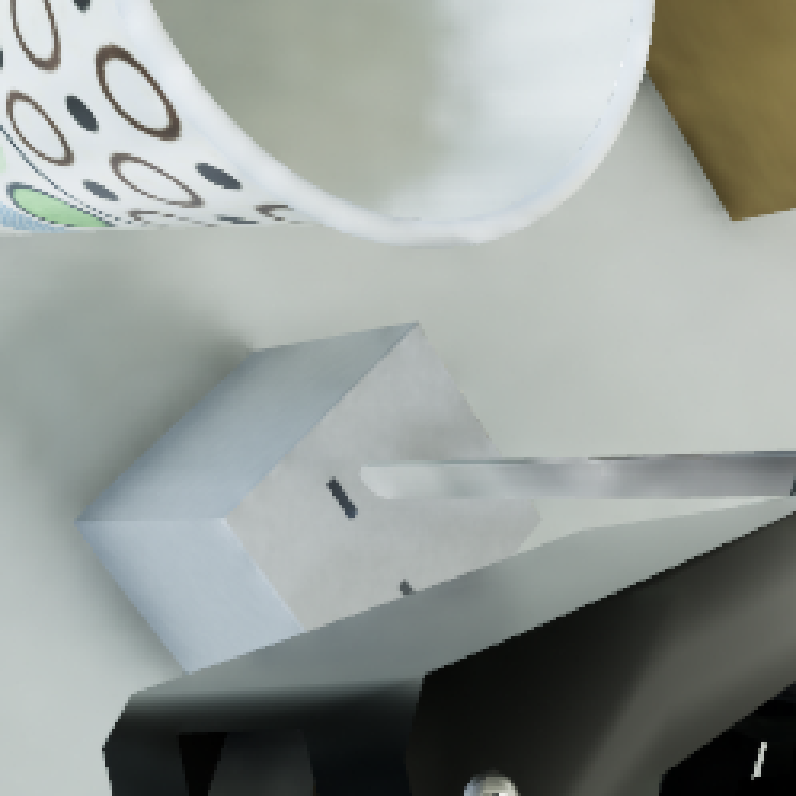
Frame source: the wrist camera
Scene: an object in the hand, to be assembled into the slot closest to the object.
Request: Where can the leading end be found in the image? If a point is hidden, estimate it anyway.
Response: x=365, y=479
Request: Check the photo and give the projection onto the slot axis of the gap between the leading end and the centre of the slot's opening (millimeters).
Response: 5.9 mm
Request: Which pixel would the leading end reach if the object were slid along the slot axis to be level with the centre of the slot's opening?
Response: x=342, y=480
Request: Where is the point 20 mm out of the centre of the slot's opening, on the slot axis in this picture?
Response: x=423, y=494
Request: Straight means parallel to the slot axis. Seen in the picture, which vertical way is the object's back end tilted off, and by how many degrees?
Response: Down, 2°
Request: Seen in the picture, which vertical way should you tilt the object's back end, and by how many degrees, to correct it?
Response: Up, 2°
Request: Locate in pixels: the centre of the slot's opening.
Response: x=342, y=498
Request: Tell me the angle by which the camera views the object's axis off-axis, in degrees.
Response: 38°
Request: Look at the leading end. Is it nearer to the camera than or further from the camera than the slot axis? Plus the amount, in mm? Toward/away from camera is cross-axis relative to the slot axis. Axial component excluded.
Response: further, 0.3 mm
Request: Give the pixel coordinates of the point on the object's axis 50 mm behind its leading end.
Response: x=604, y=477
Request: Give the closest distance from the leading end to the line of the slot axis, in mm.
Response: 2.7 mm
